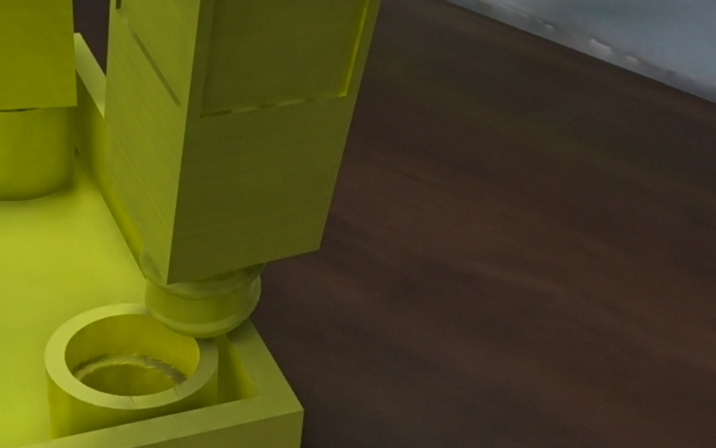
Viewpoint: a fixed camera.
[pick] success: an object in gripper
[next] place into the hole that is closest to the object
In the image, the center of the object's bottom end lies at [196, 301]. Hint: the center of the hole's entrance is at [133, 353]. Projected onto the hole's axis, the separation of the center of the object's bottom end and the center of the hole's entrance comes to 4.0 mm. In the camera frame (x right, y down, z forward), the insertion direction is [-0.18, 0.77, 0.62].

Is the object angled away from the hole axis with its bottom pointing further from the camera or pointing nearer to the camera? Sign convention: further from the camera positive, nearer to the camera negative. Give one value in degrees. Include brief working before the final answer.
If it were straight, the object would be seen about 53° from end-on
It's seen about 42° from end-on
Its back end leans 53 - 42 = 11° nearer to the camera, so its bottom points further from the camera
=> 11
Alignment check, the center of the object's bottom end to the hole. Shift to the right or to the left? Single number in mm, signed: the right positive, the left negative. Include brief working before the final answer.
Bottom at [196, 301], hole at [133, 353]
Gap along the axis ≈ 4.0 mm
Pushed straight in, it lands at [196, 317]
Its miss has a component of 63.2 px to the right
Scale that way ≈ 5.27 px/mm
Offset = 63.2 / 5.27 = 12.0 mm
=> -12.0
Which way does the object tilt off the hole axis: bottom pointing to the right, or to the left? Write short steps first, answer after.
Bottom at [196, 301]
50 mm back along its center line: [225, 106]
If it were straight, that would be at [202, 73]
The difference has a component of 21.8 px to the right
At about 6.0 px/mm, that's 21.8 / 6.0 = 3.6 mm
Its back end leans asin(3.6 / 50) = 4° that way, so its bottom points to the left
=> left
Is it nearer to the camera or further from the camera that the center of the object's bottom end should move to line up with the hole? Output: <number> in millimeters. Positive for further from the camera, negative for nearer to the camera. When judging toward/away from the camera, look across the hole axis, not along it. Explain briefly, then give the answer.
Bottom at [196, 301], hole at [133, 353]
Gap along the axis ≈ 4.0 mm
Pushed straight in, it lands at [196, 317]
Its miss has a component of 36.9 px further from the camera
Scale that way ≈ 3.17 px/mm
Offset = 36.9 / 3.17 = 11.6 mm
=> -11.6
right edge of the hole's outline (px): [200, 353]
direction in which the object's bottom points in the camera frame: [-0.29, 0.63, 0.72]
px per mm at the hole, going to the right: 5.4
